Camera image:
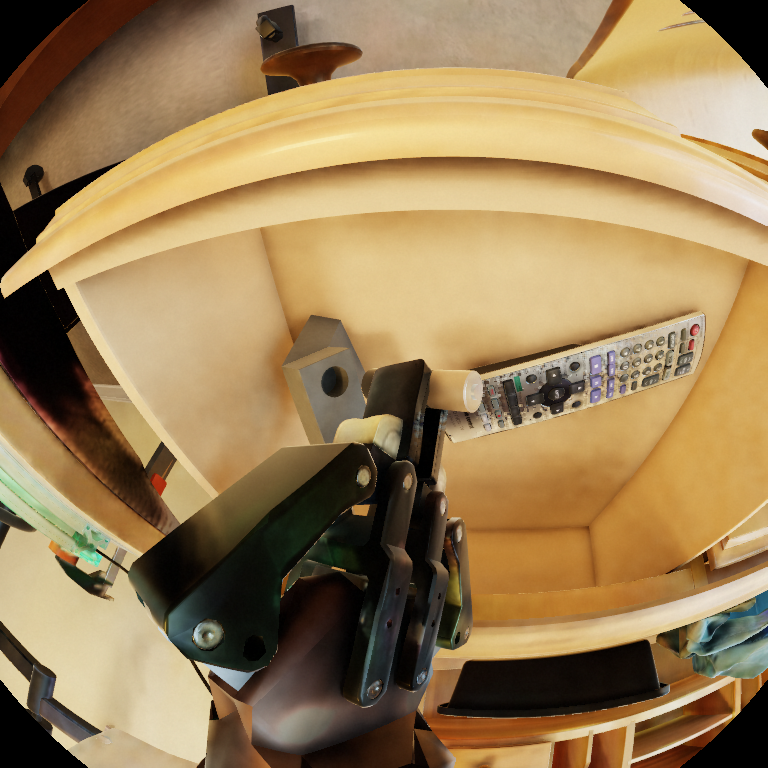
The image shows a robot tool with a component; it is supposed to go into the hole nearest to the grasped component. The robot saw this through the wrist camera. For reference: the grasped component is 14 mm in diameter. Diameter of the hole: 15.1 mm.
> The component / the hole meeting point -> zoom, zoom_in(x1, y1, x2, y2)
zoom_in(280, 290, 490, 500)
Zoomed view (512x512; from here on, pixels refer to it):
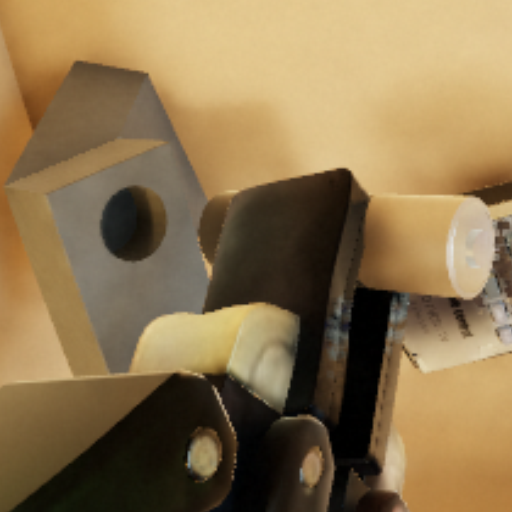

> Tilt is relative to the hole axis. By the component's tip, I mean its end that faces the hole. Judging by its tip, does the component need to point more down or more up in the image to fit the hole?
up

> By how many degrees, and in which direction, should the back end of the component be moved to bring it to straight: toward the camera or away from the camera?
7.8°, toward the camera

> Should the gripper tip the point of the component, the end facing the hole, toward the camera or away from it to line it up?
Away from it

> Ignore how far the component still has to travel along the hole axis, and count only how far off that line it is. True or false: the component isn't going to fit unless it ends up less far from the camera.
True

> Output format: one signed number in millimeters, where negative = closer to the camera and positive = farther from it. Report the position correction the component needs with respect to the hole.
-3

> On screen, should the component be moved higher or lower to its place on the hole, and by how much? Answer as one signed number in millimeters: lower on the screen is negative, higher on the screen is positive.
-2 mm
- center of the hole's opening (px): (134, 223)
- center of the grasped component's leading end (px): (226, 231)
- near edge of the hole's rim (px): (101, 217)
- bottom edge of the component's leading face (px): (221, 271)
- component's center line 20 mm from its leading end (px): (316, 237)
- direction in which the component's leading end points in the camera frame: [-0.73, -0.05, 0.68]
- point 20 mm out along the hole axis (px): (190, 235)
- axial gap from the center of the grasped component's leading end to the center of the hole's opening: 26 mm
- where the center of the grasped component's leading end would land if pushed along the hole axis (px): (150, 216)
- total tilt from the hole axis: 9.3°
